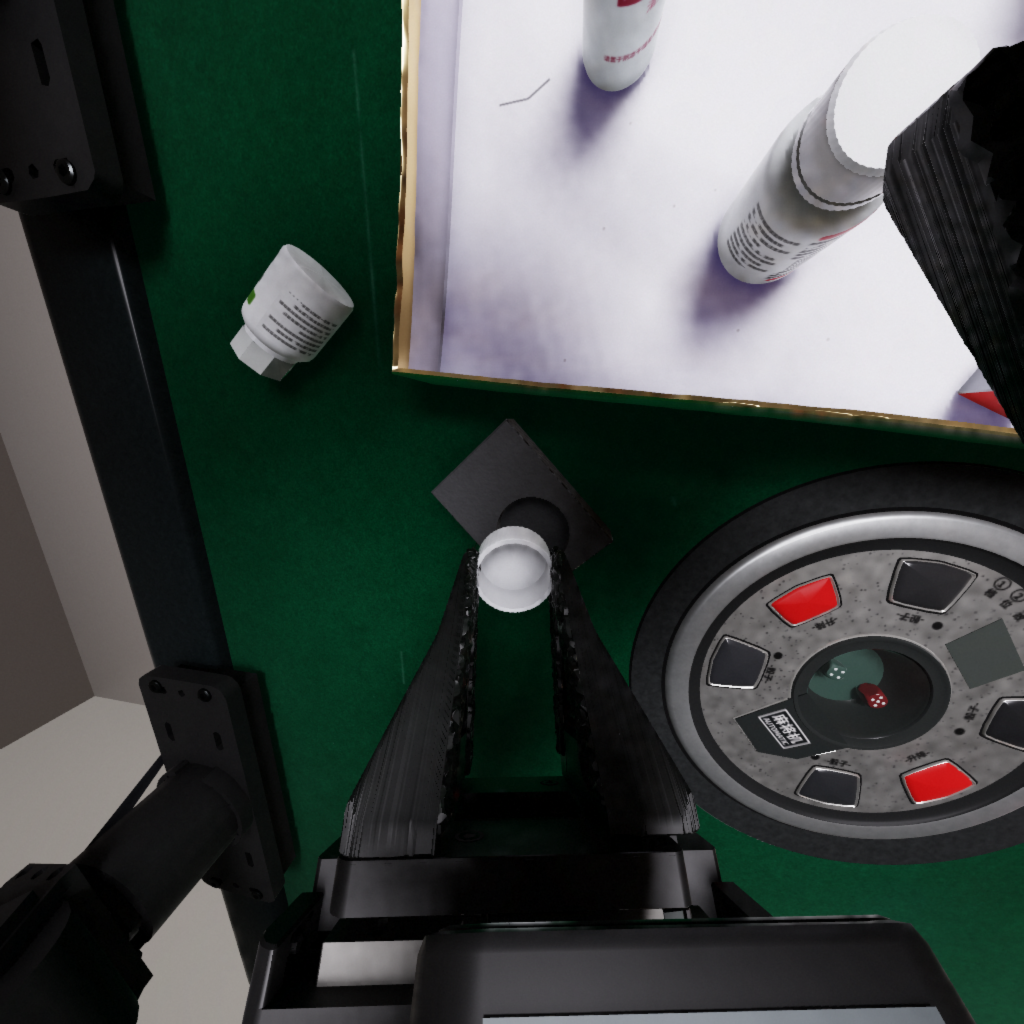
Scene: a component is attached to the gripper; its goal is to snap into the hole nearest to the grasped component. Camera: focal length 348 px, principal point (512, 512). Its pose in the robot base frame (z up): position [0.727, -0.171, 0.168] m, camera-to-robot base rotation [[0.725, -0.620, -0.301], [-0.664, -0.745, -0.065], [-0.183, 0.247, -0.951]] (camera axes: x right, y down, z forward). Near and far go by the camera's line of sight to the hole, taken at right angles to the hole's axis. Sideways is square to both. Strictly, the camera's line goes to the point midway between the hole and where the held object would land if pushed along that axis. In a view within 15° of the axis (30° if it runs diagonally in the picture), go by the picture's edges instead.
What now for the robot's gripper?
Tilt the component's rear end 11° left, pivoting on its leading end. Move the component 2.8 mm right and 3.4 mm toward the camera. Then guide it straight in.

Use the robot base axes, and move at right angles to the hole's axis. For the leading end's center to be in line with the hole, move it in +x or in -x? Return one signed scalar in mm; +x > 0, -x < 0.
4.3

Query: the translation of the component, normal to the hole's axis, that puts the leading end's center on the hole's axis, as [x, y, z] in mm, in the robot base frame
[4.3, -1.0, 0.0]

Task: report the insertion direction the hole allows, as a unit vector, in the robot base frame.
[0.00, 0.00, -1.00]
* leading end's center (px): (513, 559)
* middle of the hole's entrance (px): (532, 533)
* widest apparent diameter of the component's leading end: 73 px
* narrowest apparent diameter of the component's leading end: 66 px
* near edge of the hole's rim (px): (546, 500)
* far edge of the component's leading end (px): (500, 589)
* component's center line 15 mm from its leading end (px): (514, 576)
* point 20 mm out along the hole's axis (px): (526, 547)
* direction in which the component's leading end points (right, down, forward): [0.00, -0.30, 0.95]
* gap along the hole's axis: 29.2 mm
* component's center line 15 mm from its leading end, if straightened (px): (506, 574)
